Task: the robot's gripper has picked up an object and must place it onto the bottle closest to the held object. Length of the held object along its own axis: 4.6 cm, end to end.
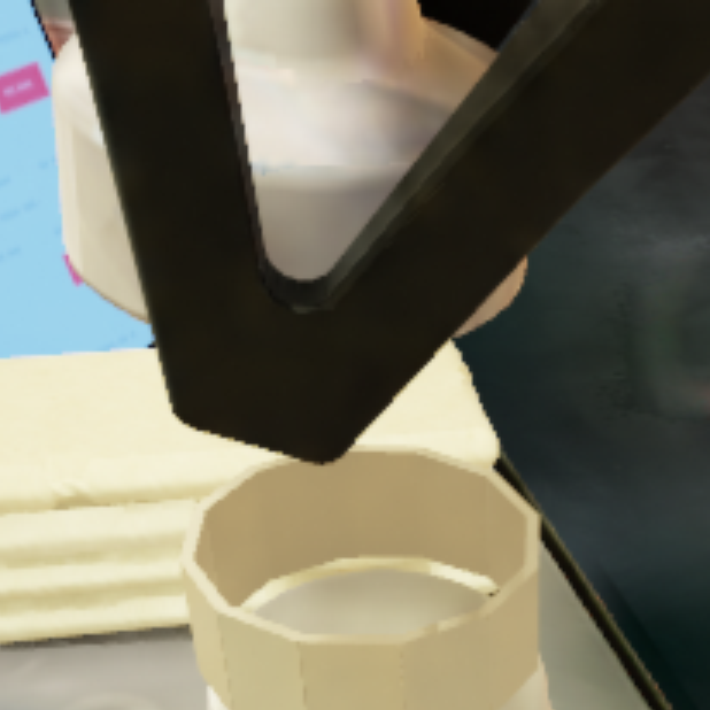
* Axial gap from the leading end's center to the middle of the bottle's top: 30 mm
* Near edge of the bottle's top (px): [374, 644]
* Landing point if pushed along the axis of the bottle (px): [326, 537]
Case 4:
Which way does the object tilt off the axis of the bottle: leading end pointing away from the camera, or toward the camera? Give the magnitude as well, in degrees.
1 deg toward
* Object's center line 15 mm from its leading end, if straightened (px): [280, 92]
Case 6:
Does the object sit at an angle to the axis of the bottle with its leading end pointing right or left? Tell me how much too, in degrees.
5 deg left
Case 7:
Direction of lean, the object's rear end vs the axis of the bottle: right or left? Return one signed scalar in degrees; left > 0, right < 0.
-5
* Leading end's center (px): [298, 260]
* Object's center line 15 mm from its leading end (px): [296, 92]
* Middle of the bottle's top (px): [363, 537]
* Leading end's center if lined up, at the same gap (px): [339, 260]
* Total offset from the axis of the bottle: 4 mm
